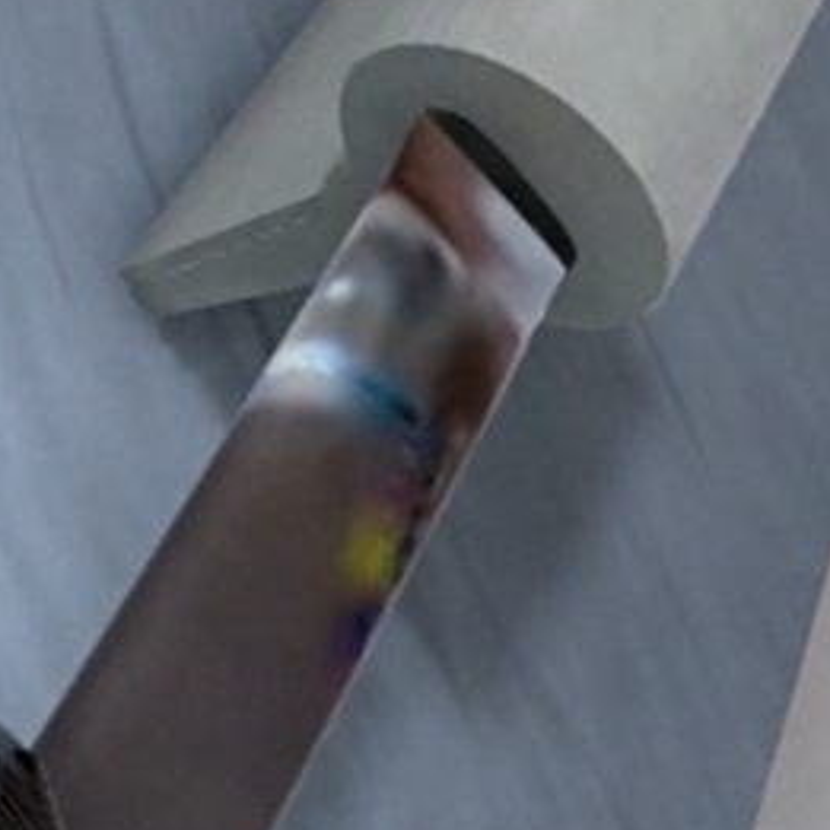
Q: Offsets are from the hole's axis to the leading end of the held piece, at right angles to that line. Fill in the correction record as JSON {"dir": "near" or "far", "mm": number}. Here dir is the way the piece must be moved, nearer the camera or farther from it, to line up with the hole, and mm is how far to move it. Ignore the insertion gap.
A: {"dir": "far", "mm": 4}
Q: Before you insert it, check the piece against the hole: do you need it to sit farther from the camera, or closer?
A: Farther
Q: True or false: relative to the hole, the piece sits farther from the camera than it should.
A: False
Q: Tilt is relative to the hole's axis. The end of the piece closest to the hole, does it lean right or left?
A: It leans left.
